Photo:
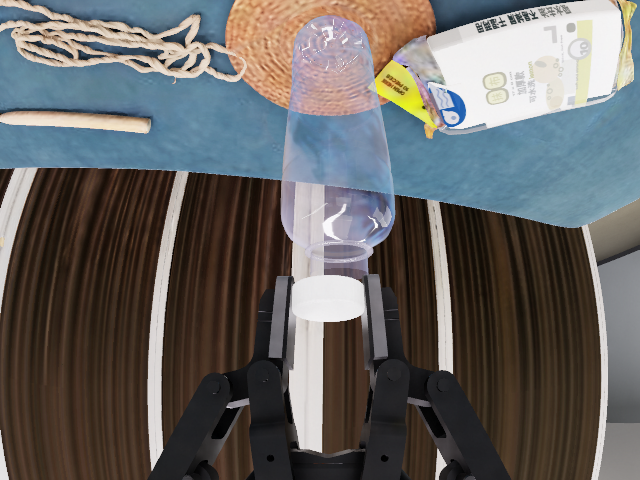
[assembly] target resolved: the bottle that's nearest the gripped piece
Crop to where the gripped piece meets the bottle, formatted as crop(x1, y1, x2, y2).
crop(230, 190, 400, 360)
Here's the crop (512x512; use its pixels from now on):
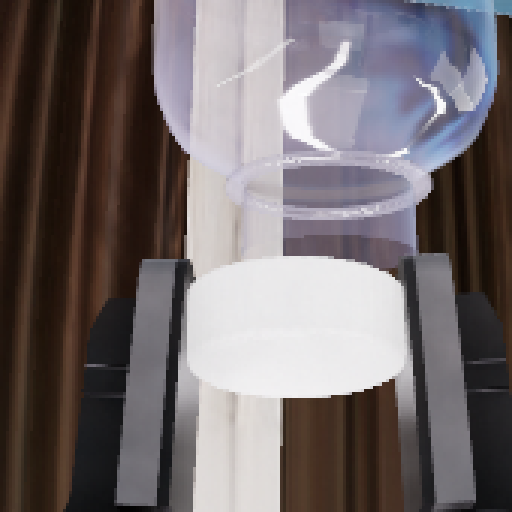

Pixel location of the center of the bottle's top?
(328, 192)

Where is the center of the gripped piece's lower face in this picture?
(295, 298)

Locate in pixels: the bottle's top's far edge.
(326, 220)

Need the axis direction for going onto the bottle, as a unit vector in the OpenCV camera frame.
[0.00, -0.94, 0.34]

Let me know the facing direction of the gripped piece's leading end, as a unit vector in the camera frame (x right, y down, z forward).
[0.00, -0.86, 0.51]

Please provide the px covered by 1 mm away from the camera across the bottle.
2.0

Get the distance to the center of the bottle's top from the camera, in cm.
13.3 cm

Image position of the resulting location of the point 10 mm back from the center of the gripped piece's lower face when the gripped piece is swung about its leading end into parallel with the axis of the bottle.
(295, 367)

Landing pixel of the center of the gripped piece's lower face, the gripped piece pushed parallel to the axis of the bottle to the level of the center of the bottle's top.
(295, 195)

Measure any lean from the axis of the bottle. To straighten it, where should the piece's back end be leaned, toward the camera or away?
It should be leaned away from the camera.

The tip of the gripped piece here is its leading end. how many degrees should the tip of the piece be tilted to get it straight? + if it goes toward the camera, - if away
+10.6°

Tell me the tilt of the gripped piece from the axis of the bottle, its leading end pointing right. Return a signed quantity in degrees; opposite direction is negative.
-0.5
